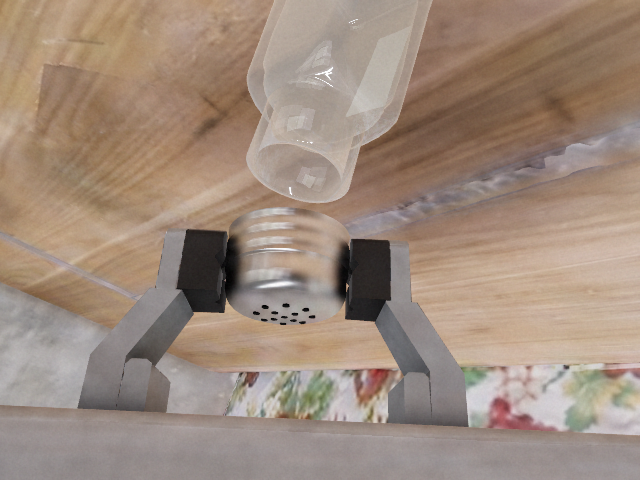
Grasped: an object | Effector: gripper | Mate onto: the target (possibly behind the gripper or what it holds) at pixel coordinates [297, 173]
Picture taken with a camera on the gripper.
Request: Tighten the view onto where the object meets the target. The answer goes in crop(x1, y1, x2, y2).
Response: crop(170, 80, 480, 390)
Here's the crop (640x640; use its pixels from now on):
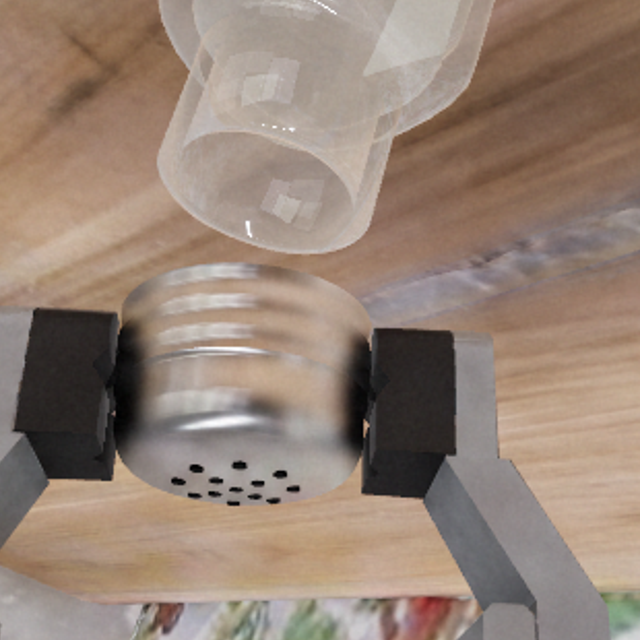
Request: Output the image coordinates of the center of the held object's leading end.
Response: (246, 326)
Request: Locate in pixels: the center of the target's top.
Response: (264, 192)
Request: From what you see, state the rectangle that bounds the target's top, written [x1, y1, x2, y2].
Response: [158, 118, 370, 254]
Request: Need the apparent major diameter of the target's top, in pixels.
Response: 221
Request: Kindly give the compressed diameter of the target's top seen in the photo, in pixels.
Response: 122
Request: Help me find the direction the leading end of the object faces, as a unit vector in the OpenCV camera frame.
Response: [0.03, -0.89, 0.45]
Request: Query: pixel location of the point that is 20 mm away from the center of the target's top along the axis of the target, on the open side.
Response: (223, 317)
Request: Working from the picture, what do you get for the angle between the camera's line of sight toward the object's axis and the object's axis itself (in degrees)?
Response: 63
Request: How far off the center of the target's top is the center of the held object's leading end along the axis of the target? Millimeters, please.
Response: 18.6 mm
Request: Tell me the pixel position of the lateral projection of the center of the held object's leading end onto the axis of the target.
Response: (226, 307)
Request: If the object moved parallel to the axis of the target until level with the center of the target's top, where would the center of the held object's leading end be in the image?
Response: (282, 211)
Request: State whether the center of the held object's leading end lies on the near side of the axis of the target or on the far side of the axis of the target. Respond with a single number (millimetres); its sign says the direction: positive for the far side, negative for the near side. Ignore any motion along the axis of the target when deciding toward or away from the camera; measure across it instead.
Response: 3.3
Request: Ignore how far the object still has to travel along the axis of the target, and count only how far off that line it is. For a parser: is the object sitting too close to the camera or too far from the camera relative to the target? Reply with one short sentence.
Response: It is too far from the camera.
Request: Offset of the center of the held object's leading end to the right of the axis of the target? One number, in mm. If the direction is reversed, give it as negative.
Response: 3.2
